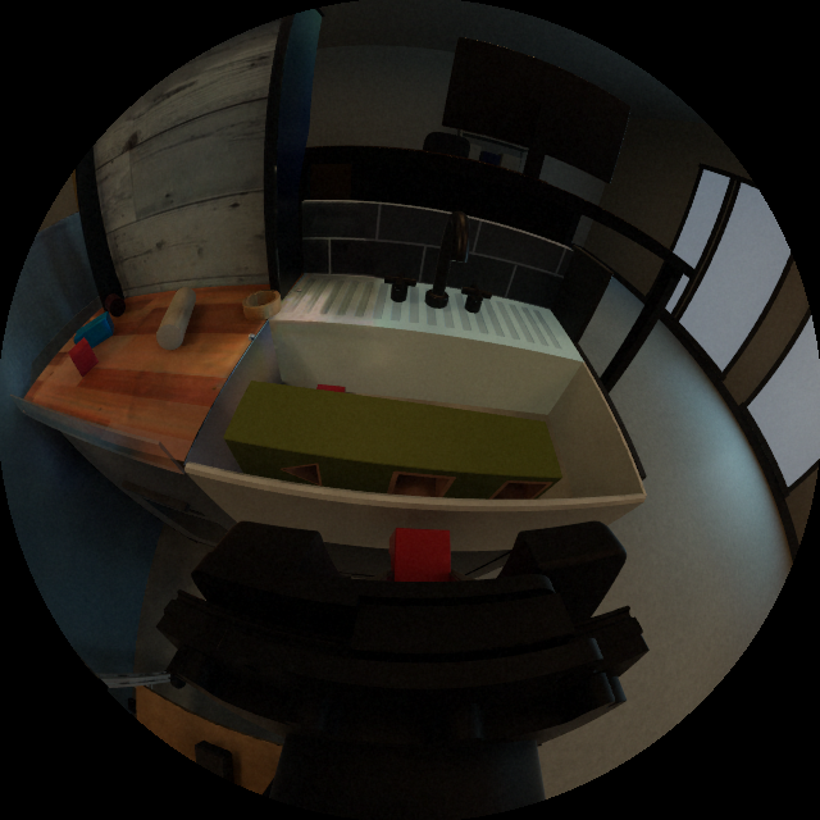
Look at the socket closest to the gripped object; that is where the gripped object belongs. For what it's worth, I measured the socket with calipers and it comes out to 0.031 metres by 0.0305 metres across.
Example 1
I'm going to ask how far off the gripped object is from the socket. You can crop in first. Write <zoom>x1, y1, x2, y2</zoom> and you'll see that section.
<zoom>310, 440, 480, 610</zoom>
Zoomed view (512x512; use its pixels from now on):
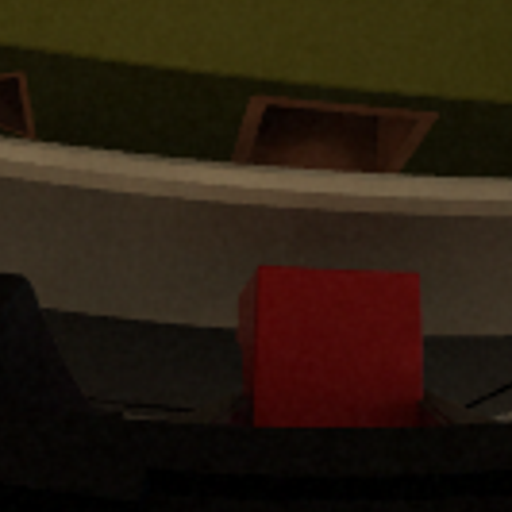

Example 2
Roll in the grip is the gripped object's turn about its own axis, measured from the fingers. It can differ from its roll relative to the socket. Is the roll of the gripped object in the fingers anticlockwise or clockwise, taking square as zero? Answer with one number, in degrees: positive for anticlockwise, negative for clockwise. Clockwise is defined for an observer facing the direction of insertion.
-13

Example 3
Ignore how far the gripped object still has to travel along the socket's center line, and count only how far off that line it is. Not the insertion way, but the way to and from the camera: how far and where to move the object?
6.8 mm farther from the camera

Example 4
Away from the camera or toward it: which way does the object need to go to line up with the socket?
away

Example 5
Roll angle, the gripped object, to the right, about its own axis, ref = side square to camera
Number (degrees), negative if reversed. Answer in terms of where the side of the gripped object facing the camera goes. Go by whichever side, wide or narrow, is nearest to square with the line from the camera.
+12
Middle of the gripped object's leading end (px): (324, 283)
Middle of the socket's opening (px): (327, 144)
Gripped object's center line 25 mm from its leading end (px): (322, 414)
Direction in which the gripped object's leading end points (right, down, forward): [0.02, -0.80, 0.60]
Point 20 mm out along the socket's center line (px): (327, 233)
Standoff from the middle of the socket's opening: 32.5 mm
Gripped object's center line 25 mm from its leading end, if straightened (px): (323, 413)
